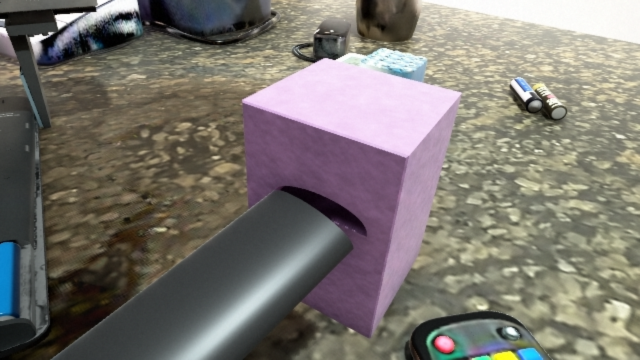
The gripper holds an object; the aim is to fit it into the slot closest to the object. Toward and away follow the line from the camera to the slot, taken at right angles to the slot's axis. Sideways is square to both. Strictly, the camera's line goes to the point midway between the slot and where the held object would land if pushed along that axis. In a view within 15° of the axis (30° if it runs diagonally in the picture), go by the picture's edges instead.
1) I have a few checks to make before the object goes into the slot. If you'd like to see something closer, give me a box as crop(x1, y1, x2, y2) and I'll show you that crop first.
crop(90, 10, 440, 360)
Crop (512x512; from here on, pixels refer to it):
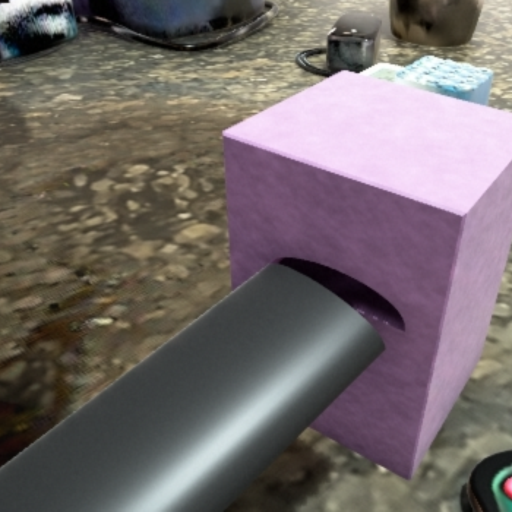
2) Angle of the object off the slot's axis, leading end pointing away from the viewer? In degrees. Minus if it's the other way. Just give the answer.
-14
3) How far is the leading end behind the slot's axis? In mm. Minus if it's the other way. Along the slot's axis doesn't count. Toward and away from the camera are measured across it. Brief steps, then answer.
Leading end at (321,295), slot at (333,285)
Gap along the axis ≈ 5.6 mm
Pushed straight in, it lands at (333,283)
Its miss has a component of 1.3 px toward the viewer
Scale that way ≈ 2.85 px/mm
Offset = 1.3 / 2.85 = 0.5 mm
So: -0.5
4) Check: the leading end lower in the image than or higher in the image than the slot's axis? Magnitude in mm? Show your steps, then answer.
Leading end at (321,295), slot at (333,285)
Gap along the axis ≈ 5.6 mm
Pushed straight in, it lands at (333,283)
Its miss has a component of 1.1 px toward the top of the picture
Scale that way ≈ 4.16 px/mm
Offset = 1.1 / 4.16 = 0.3 mm
So: Higher, 0.3 mm
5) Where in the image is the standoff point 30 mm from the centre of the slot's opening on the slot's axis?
(257,360)
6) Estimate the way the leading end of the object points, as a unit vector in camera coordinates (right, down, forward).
[0.67, -0.53, 0.52]
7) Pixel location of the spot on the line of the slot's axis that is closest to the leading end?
(320,297)
